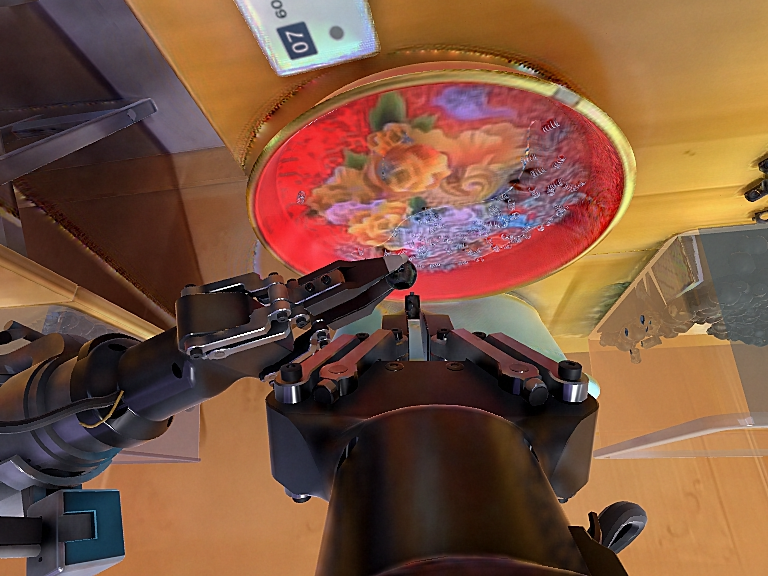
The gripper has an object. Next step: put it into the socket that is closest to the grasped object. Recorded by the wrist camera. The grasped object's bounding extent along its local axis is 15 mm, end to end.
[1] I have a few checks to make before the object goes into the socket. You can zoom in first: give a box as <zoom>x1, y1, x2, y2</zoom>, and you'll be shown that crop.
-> <zoom>360, 240, 460, 340</zoom>
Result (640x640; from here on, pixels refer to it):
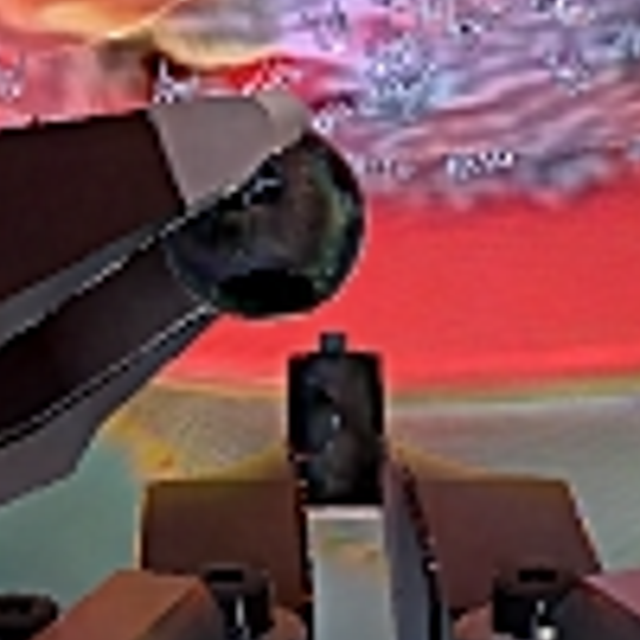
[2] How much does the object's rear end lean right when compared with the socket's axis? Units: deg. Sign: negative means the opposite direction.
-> -1
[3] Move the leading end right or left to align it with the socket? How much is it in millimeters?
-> Left, 6 mm
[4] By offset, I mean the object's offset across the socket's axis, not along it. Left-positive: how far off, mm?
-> -6 mm
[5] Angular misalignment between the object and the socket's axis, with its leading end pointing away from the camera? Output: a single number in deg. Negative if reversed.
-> -16
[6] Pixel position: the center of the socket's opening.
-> [265, 292]
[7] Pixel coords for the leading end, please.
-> [333, 333]
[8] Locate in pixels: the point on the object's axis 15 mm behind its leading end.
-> [337, 508]
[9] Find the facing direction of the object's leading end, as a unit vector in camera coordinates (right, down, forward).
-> [-0.01, -0.99, 0.16]
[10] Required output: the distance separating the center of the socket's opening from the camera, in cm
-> 23.7 cm
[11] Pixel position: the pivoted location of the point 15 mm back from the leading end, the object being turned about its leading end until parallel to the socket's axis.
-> [339, 497]
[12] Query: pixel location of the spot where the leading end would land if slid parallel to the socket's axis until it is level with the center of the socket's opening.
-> [331, 278]
